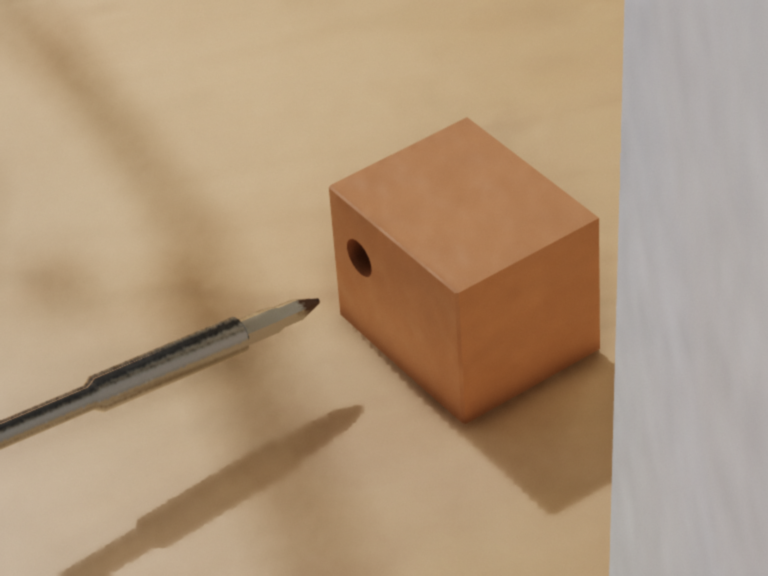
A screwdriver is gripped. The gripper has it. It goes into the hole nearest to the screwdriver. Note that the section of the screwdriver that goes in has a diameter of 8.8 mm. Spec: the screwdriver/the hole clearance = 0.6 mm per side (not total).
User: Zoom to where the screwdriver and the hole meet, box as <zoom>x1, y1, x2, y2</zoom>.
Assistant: <zoom>190, 160, 420, 390</zoom>
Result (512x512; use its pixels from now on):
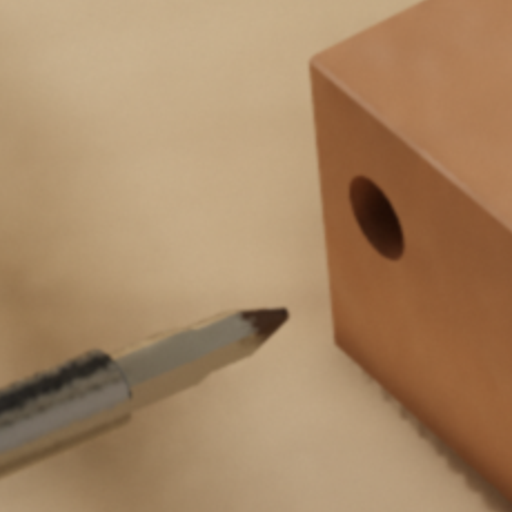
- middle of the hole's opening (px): (376, 218)
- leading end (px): (285, 313)
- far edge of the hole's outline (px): (359, 227)
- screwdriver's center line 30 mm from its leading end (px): (44, 415)
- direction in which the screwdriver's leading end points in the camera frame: [0.81, -0.35, 0.47]
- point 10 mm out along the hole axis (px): (299, 258)
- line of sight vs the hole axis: 66 deg
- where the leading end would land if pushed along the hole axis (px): (388, 259)

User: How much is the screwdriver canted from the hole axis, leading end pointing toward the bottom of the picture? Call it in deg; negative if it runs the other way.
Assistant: 4

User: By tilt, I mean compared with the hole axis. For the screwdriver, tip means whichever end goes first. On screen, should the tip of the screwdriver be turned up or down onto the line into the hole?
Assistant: up

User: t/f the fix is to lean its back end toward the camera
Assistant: false

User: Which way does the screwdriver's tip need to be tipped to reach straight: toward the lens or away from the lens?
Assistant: Toward the lens, by 4°.

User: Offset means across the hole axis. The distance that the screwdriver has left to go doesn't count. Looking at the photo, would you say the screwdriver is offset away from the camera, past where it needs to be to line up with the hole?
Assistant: Yes

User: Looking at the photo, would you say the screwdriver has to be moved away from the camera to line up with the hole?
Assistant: No

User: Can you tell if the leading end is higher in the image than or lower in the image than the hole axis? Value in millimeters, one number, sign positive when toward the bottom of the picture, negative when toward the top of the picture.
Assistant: 4.5
